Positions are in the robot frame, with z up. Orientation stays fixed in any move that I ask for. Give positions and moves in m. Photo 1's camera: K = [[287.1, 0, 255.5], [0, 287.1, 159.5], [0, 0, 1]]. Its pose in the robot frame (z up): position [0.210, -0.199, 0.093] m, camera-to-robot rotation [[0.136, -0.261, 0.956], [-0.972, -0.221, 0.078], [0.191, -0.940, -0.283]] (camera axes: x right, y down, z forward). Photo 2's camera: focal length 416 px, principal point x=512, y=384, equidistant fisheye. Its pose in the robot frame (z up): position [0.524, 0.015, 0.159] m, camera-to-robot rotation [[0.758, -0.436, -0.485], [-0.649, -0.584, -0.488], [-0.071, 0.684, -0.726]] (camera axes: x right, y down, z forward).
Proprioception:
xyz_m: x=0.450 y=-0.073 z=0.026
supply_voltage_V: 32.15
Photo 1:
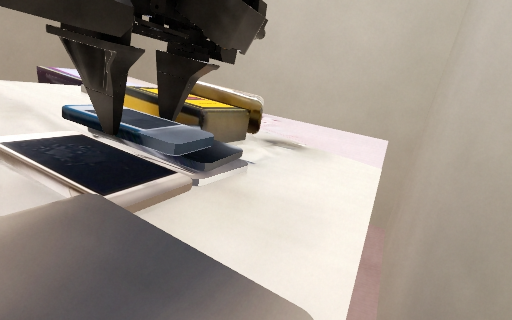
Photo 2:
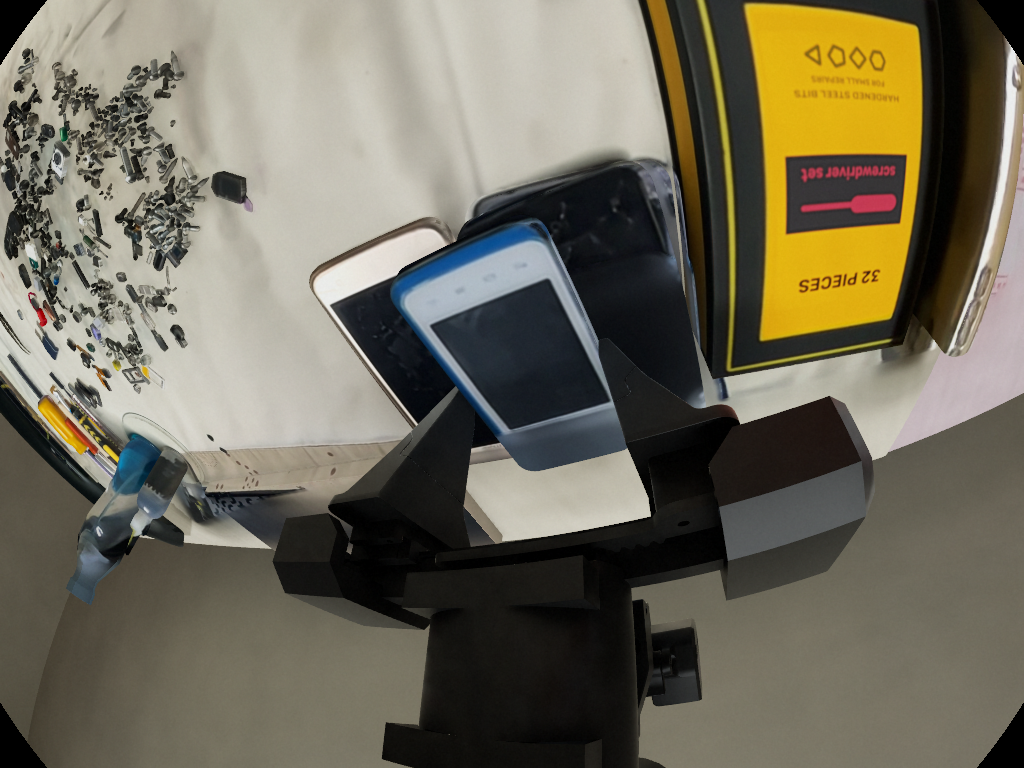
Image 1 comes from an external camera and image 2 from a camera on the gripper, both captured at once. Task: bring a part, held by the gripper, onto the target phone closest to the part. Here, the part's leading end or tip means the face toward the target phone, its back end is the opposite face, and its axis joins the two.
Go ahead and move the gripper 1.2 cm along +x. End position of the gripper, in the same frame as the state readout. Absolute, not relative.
x=0.462 y=-0.073 z=0.026
